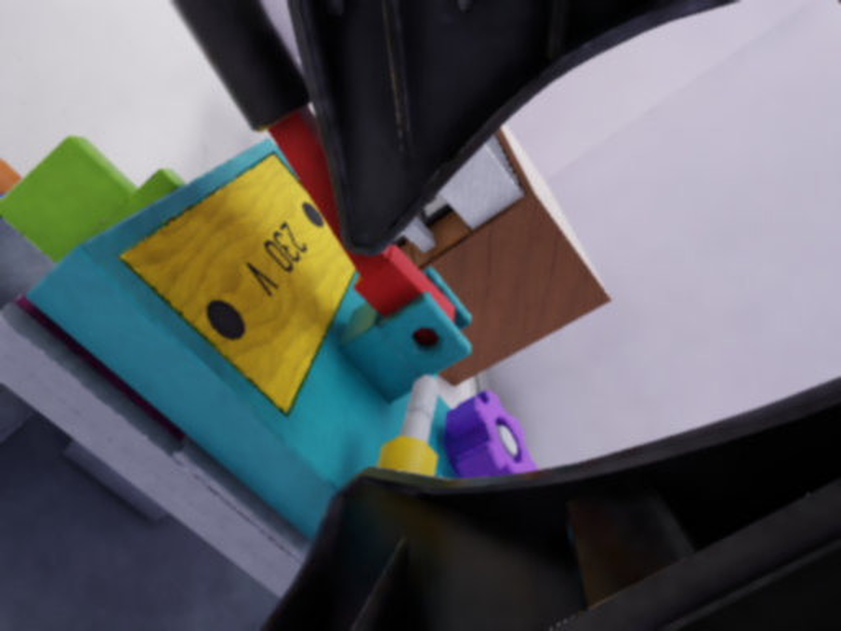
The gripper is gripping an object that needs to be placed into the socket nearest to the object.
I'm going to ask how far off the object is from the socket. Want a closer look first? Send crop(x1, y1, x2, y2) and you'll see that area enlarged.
crop(360, 280, 530, 450)
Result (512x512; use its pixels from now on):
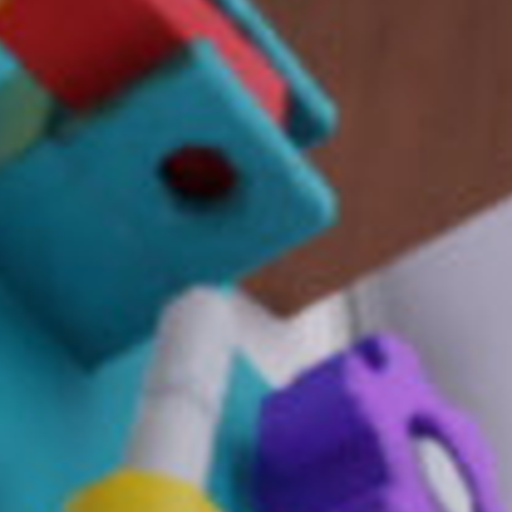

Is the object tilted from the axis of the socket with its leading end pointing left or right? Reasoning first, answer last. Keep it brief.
Leading end at (203, 304)
30 mm back along its center line: (156, 499)
If it were straight, that would be at (175, 494)
The difference has a component of 17.4 px left
At about 10.84 px/mm, that's 17.4 / 10.84 = 1.6 mm
Its rear end leans asin(1.6 / 30) = 3° that way, so its leading end points right
So: right

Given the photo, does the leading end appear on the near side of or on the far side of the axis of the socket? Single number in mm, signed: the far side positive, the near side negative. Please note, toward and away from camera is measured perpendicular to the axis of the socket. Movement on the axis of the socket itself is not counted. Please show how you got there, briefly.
Leading end at (203, 304), socket at (195, 186)
Gap along the axis ≈ 19.9 mm
Pushed straight in, it lands at (218, 206)
Its miss has a component of 15.8 px to the far side
Scale that way ≈ 7.09 px/mm
Offset = 15.8 / 7.09 = 2.2 mm
So: 2.2

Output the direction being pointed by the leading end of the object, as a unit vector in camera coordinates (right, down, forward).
[0.16, -0.50, 0.85]

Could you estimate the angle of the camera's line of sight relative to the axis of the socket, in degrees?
32°
